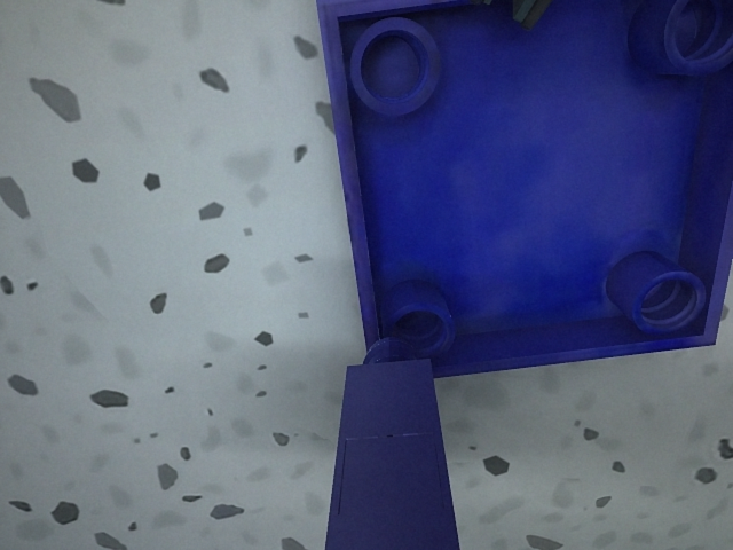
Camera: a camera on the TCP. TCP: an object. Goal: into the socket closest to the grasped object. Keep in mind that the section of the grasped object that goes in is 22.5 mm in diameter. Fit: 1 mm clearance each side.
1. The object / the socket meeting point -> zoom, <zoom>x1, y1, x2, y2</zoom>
<zoom>250, 270, 490, 510</zoom>
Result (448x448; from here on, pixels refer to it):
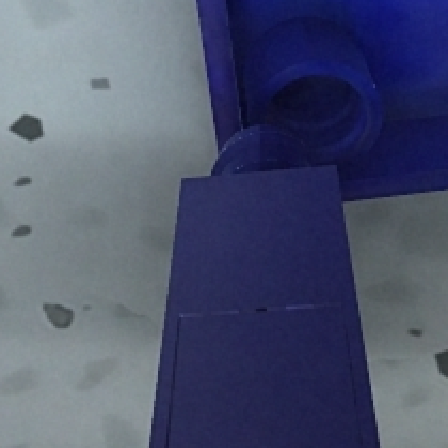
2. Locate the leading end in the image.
(264, 163)
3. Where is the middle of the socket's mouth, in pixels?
(316, 120)
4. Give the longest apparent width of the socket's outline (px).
103
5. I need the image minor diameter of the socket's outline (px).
88
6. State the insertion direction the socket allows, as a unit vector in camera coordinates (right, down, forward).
[-0.03, -0.40, 0.91]
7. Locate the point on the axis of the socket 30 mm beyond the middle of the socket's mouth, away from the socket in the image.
(334, 193)
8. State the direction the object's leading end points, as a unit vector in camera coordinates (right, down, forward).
[0.03, -0.40, 0.92]
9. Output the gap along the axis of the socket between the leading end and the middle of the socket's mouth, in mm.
19.7
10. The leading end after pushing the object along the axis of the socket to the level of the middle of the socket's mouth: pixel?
(258, 117)
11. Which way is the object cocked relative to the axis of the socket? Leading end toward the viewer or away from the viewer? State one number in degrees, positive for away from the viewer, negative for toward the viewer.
1
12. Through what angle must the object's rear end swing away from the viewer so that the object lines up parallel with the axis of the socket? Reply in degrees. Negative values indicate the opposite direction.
1
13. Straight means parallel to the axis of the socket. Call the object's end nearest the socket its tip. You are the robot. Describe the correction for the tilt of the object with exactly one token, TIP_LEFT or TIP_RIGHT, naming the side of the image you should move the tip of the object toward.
TIP_LEFT
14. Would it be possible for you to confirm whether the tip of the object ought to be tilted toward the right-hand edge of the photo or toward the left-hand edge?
It ought to be tilted toward the left-hand edge.
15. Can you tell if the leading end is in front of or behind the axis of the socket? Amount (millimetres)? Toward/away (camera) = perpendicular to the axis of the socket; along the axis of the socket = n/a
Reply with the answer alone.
3.7 mm in front
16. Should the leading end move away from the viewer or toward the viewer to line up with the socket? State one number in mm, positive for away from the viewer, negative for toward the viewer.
3.7
